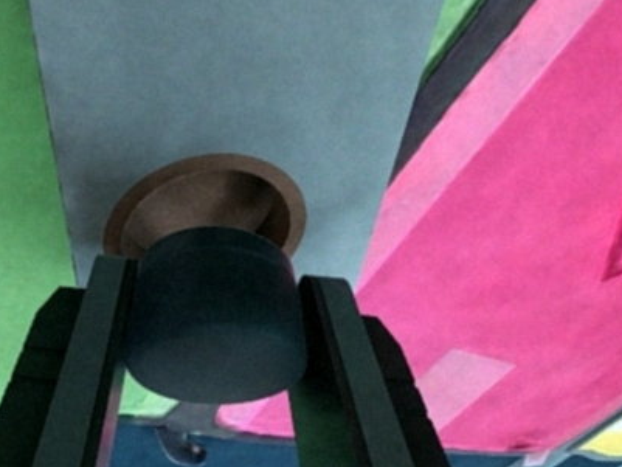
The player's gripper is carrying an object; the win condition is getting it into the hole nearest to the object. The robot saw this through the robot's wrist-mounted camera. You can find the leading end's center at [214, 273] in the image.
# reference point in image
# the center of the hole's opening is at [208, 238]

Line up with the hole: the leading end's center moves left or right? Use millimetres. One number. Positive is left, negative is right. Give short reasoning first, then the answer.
Leading end at [214, 273], hole at [208, 238]
Gap along the axis ≈ 8.6 mm
Pushed straight in, it lands at [205, 239]
Its miss has a component of 2.6 px left
Scale that way ≈ 4.87 px/mm
Offset = 2.6 / 4.87 = 0.5 mm
Answer: -0.5
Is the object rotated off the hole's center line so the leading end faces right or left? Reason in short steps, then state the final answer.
Leading end at [214, 273]
10 mm back along its center line: [215, 325]
If it were straight, that would be at [226, 319]
The difference has a component of 12.2 px left
At about 5.88 px/mm, that's 12.2 / 5.88 = 2.1 mm
Its rear end leans asin(2.1 / 10) = 12° that way, so its leading end points right
Answer: right
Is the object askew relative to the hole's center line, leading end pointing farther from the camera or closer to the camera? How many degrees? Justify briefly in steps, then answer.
If it were straight, the object would be seen about 51° from end-on
It's seen about 57° from end-on
Its rear end leans 57 - 51 = 6° farther from the camera, so its leading end points closer to the camera
Answer: closer, 6 deg
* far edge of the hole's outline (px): [221, 291]
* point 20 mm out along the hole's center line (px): [231, 325]
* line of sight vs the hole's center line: 47 deg
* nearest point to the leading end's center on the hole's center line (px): [216, 271]
